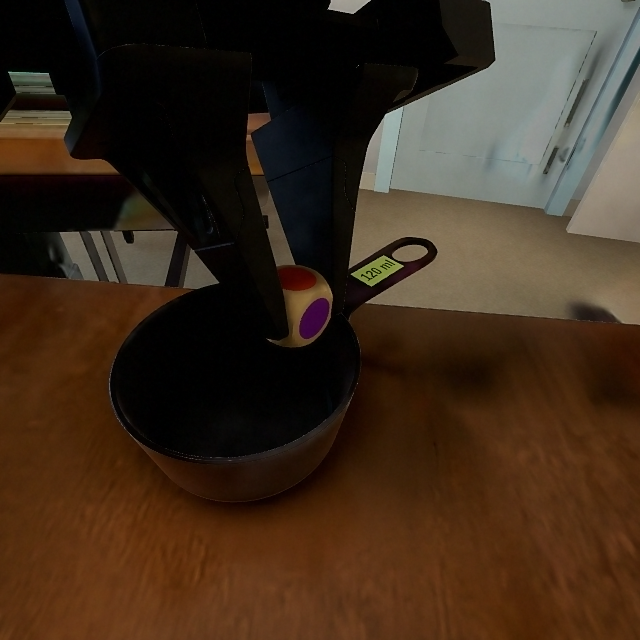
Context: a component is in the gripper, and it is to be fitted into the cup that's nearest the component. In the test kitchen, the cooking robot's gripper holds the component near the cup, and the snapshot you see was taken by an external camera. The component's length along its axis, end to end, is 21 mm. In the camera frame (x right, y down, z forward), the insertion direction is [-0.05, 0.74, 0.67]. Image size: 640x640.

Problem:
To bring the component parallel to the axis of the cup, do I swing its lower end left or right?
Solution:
Right

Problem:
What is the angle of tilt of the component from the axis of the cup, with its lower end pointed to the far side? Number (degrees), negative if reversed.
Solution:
-6

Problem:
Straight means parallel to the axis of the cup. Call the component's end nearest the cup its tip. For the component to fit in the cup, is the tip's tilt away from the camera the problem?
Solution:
No

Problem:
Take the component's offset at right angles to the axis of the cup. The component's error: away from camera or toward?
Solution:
Away from the camera.

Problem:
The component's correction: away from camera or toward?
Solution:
Toward the camera.
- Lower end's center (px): (290, 329)
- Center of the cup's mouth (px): (241, 350)
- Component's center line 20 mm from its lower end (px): (293, 281)
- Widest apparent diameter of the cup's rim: 243 px
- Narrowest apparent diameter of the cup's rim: 172 px
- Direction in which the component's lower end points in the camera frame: [-0.09, 0.81, 0.58]
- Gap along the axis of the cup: 1.7 mm
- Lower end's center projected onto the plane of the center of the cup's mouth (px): (290, 333)
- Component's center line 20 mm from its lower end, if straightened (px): (290, 285)
